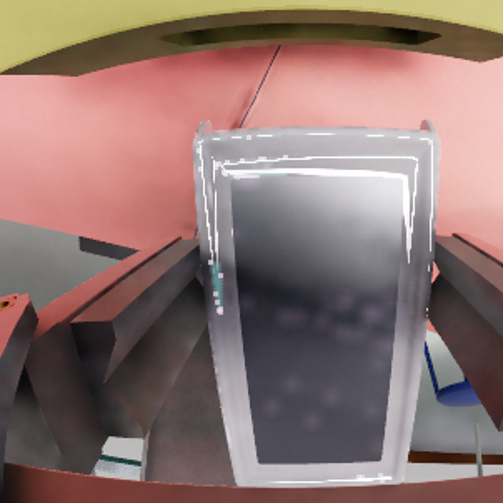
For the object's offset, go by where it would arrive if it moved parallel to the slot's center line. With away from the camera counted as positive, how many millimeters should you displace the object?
-8.3 mm
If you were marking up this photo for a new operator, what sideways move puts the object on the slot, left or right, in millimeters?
Left, 4.6 mm
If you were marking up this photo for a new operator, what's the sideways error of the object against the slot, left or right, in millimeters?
Right, 4.6 mm
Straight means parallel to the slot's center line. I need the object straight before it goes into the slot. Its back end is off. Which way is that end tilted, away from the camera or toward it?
Toward the camera.
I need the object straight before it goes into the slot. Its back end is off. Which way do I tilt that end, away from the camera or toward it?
Away from the camera.
